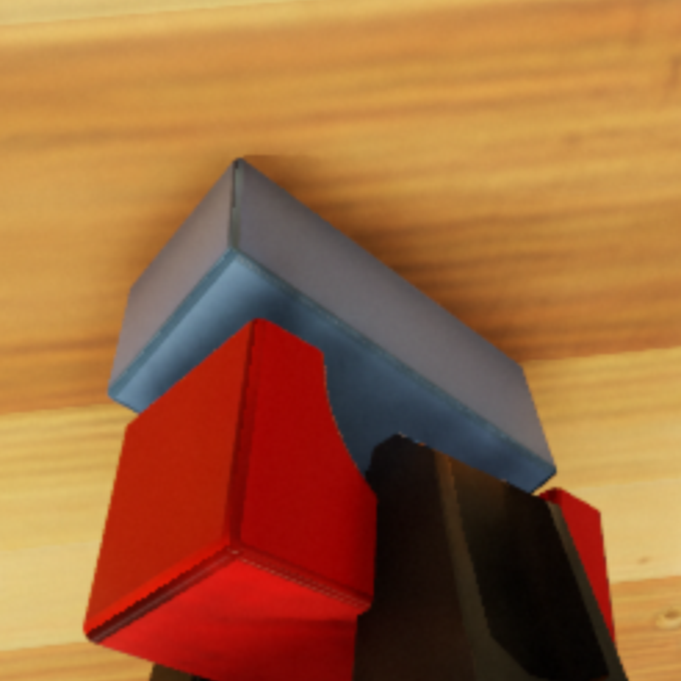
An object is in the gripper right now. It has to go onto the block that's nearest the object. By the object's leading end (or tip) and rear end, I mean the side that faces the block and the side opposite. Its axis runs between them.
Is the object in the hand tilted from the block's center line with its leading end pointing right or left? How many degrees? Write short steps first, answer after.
Leading end at (377, 471)
10 mm back along its center line: (375, 536)
If it were straight, that would be at (383, 523)
The difference has a component of 9.5 px left
At about 7.81 px/mm, that's 9.5 / 7.81 = 1.2 mm
Its rear end leans asin(1.2 / 10) = 7° that way, so its leading end points right
So: Right, 7°
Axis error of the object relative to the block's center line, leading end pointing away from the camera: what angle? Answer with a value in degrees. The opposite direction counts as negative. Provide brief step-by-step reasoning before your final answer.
Leading end at (377, 471)
10 mm back along its center line: (375, 536)
If it were straight, that would be at (383, 523)
The difference has a component of 14.3 px away from the camera
At about 5.57 px/mm, that's 14.3 / 5.57 = 2.6 mm
Its rear end leans asin(2.6 / 10) = 15° that way, so its leading end points towards the camera
So: -15
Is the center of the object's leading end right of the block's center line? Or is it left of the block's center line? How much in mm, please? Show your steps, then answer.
Leading end at (377, 471), block at (346, 438)
Gap along the axis ≈ 8.4 mm
Pushed straight on, it lands at (372, 432)
Its miss has a component of 26.5 px right
Scale that way ≈ 7.06 px/mm
Offset = 26.5 / 7.06 = 3.8 mm
So: Right, 3.8 mm
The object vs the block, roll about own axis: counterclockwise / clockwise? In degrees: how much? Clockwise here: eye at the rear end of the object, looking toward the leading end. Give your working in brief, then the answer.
Across its leading end, its midline runs from (184, 374) to (527, 547)
Matched to the block, that would run from (185, 373) to (526, 547)
So it's rolled about 0°
So: 0°
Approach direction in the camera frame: [-0.10, -0.63, 0.77]
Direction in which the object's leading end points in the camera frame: [0.01, -0.81, 0.58]
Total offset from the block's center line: 3.8 mm
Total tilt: 16°
